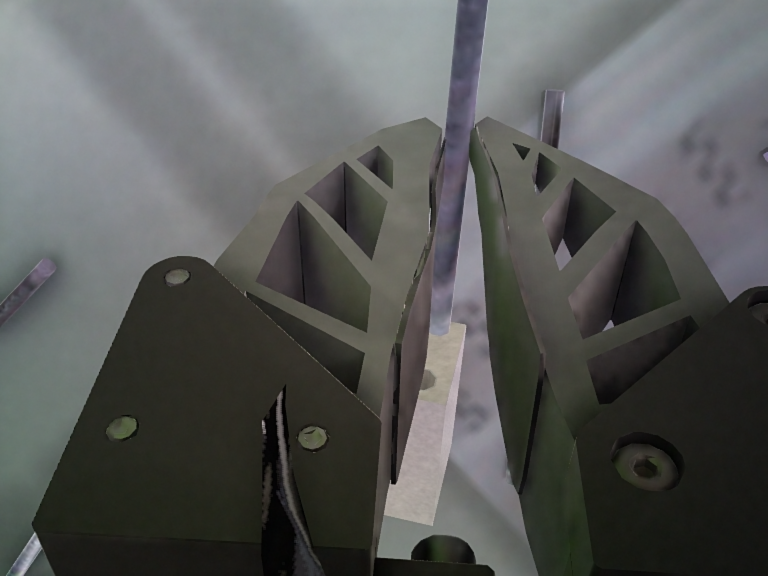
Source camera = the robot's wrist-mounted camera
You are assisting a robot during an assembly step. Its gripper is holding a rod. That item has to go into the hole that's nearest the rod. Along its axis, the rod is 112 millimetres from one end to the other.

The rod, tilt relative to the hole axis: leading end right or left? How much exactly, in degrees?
left, 1°
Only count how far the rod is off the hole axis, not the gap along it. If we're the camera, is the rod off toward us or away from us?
toward us
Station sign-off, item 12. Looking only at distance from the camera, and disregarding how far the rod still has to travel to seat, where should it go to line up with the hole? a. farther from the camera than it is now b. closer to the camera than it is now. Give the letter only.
a
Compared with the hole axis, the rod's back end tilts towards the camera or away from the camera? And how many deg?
away, 3°
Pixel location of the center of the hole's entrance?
(421, 379)
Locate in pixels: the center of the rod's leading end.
(438, 328)
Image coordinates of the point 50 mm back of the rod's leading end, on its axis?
(463, 91)
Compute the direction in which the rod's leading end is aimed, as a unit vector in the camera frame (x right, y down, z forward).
[-0.04, 0.79, 0.61]
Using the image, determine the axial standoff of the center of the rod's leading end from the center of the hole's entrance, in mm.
18.0 mm
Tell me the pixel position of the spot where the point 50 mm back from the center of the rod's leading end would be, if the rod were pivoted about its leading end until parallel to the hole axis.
(460, 99)
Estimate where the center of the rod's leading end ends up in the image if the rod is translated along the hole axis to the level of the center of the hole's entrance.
(432, 389)
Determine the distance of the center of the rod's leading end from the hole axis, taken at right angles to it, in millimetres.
3.7 mm
